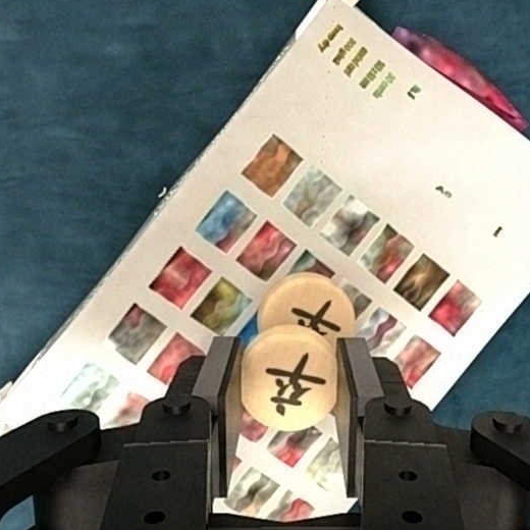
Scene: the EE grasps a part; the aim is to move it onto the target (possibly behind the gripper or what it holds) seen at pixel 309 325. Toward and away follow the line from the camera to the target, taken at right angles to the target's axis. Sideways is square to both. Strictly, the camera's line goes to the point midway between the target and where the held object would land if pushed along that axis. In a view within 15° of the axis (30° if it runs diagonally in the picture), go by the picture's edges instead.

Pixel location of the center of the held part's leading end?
[289, 370]

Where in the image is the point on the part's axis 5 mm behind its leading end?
[289, 377]

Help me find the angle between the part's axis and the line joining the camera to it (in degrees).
19

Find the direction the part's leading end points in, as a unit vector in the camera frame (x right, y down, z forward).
[-0.03, -0.18, 0.98]

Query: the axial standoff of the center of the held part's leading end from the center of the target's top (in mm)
1.8

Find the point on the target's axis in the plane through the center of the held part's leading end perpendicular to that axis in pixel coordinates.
[310, 327]

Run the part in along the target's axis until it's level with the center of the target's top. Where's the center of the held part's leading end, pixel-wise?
[288, 368]

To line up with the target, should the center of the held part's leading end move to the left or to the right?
right

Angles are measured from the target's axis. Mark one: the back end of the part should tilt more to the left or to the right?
right

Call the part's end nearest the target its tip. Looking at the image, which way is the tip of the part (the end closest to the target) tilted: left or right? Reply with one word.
right

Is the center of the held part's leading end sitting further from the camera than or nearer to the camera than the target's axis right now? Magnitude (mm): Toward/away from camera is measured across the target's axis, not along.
7.7 mm further

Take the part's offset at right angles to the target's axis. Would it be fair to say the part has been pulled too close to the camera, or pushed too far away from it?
pushed

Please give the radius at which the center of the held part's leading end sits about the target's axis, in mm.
12.6
